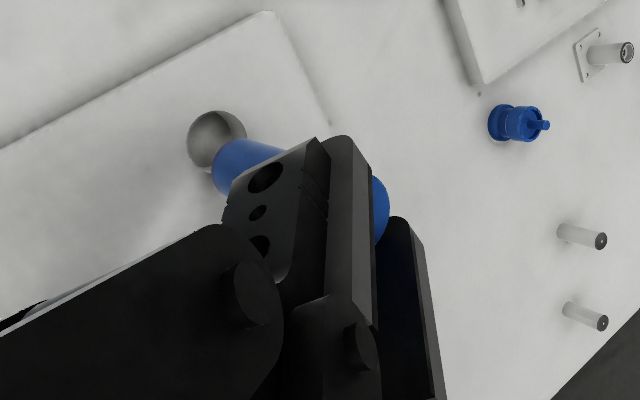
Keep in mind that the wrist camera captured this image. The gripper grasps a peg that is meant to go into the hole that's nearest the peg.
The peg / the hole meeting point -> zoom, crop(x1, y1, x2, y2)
crop(100, 80, 270, 250)
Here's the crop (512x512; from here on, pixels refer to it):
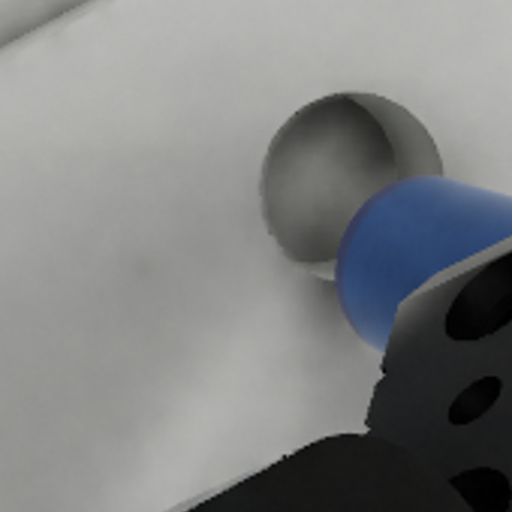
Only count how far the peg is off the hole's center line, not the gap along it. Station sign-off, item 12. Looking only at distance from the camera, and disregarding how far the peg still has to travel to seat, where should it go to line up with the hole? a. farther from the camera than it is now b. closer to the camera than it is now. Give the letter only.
b
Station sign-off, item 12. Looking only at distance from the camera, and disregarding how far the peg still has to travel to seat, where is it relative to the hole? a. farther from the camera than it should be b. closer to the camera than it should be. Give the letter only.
a
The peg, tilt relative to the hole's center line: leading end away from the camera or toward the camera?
toward
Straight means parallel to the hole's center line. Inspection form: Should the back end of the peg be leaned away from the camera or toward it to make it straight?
The back end should be leaned 6° toward the camera.
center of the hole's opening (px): (355, 188)
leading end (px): (421, 268)
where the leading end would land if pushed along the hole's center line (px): (385, 254)
